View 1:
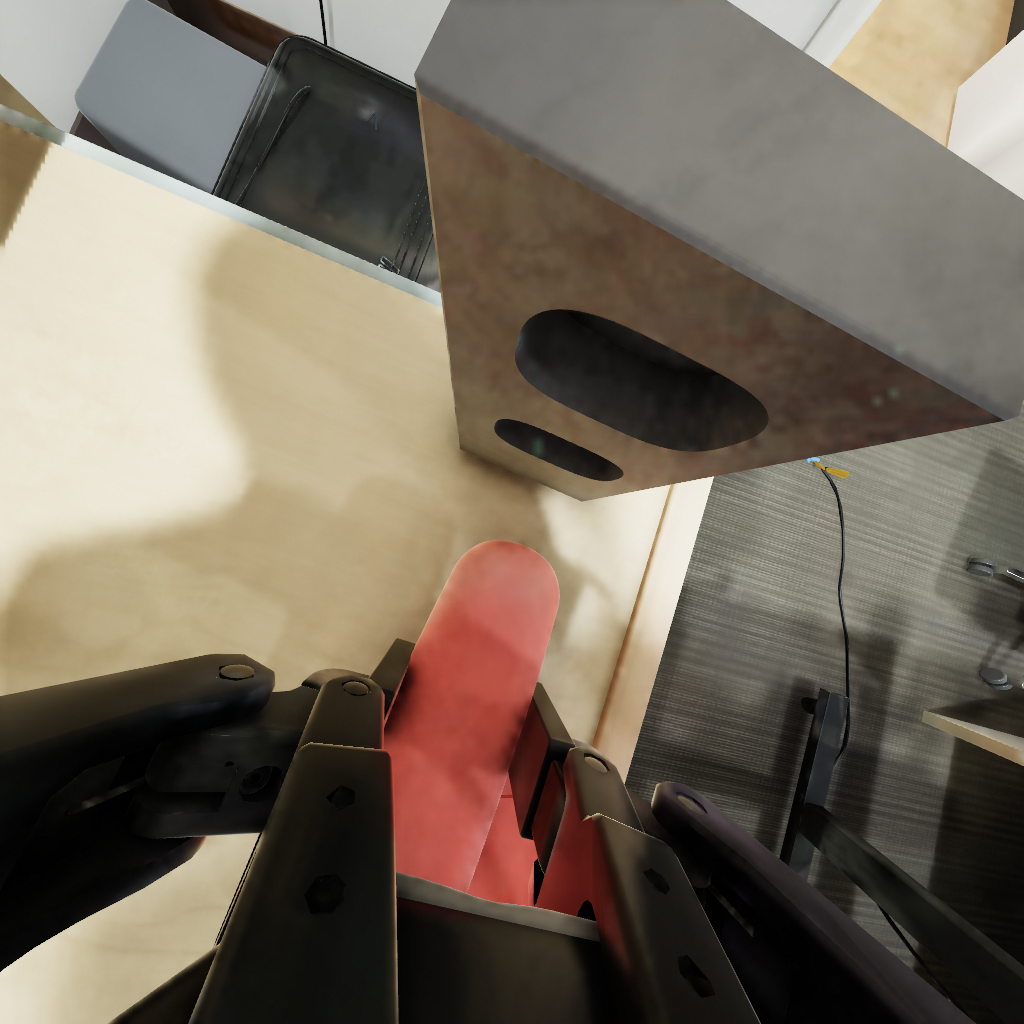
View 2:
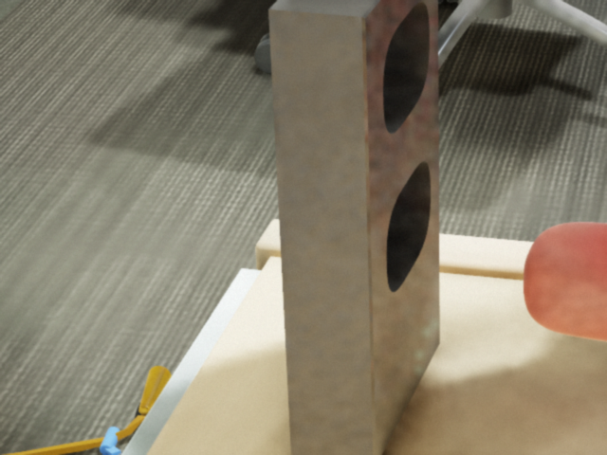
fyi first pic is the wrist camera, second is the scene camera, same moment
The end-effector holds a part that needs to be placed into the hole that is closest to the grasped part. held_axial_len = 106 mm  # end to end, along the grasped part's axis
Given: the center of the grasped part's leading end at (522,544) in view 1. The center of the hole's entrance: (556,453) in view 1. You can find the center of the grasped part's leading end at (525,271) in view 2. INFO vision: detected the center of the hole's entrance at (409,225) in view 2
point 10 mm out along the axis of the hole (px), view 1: (544,484)
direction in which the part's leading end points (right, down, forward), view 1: [0.37, -0.93, 0.09]
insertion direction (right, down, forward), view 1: [0.37, -0.92, 0.09]
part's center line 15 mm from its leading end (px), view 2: (587,278)
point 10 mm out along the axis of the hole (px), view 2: (449,230)
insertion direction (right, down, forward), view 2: [-0.95, -0.11, 0.30]
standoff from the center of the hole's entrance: 28.4 mm
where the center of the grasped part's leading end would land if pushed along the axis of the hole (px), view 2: (412,257)
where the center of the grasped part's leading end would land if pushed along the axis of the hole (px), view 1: (554,462)
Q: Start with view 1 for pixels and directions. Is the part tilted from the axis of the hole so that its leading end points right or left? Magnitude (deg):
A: 0 degrees
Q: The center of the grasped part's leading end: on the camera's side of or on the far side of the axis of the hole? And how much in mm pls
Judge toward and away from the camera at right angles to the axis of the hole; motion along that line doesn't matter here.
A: far side, 10.3 mm
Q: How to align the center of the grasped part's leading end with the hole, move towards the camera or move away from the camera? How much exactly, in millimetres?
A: towards, 10.3 mm
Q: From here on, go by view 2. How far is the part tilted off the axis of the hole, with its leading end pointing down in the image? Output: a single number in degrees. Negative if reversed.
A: 0
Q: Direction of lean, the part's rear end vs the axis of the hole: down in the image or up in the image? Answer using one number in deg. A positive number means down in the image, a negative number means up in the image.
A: 0
